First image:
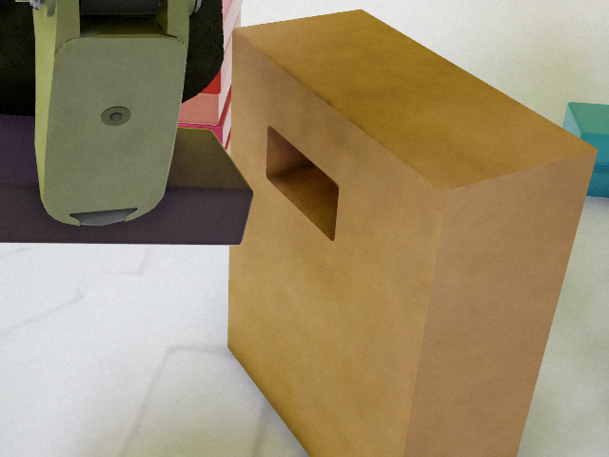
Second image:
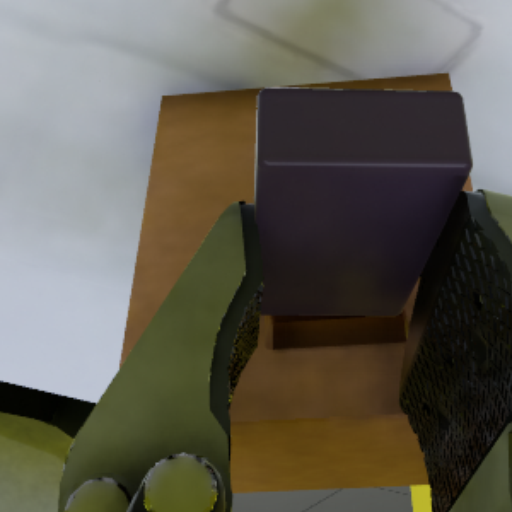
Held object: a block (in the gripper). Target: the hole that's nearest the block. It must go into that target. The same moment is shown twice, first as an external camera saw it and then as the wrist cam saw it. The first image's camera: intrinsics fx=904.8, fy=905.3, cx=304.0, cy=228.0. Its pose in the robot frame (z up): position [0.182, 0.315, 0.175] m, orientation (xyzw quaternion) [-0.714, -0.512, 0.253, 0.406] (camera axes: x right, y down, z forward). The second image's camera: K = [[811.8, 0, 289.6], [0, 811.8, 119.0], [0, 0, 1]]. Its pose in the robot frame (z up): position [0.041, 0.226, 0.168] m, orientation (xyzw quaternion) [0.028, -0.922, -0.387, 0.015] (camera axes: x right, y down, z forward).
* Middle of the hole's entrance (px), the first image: (299, 181)
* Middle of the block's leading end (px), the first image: (227, 185)
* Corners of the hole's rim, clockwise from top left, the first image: (267, 123), (339, 185), (334, 243), (265, 177)
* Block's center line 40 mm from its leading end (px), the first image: (29, 176)
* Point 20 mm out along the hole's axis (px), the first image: (217, 201)
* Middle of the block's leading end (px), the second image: (325, 286)
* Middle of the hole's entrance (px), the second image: (335, 316)
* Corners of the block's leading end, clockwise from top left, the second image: (252, 255), (396, 256), (401, 318), (251, 317)
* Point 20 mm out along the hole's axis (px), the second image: (328, 263)
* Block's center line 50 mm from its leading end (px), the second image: (356, 159)
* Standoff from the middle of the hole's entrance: 18.0 mm
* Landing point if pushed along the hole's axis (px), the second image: (332, 332)
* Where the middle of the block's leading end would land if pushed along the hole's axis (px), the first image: (302, 167)
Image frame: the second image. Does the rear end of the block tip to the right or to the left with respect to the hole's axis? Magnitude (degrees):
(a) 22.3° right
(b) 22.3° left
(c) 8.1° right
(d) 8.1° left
c
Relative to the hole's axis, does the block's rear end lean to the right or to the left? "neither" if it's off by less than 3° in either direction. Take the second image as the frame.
Right
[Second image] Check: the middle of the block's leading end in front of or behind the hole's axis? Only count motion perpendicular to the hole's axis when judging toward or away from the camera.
In front
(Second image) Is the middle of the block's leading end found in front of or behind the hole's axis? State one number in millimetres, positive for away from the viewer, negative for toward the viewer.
-3.8
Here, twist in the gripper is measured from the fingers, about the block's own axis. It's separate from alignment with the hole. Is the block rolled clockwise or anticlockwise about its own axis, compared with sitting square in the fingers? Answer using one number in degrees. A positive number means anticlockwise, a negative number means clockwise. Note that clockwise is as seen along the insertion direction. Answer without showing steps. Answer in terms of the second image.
2.0
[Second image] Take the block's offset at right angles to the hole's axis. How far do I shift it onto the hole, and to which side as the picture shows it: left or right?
1.1 mm to the right
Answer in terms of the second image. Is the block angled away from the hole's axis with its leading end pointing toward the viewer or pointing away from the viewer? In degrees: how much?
Away, 12.4°
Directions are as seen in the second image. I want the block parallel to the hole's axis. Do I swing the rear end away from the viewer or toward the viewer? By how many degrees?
Away, 12.4°
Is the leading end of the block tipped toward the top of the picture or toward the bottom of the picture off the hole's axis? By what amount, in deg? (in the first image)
Down, 14.7°
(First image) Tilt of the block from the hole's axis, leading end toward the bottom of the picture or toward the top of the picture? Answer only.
Down
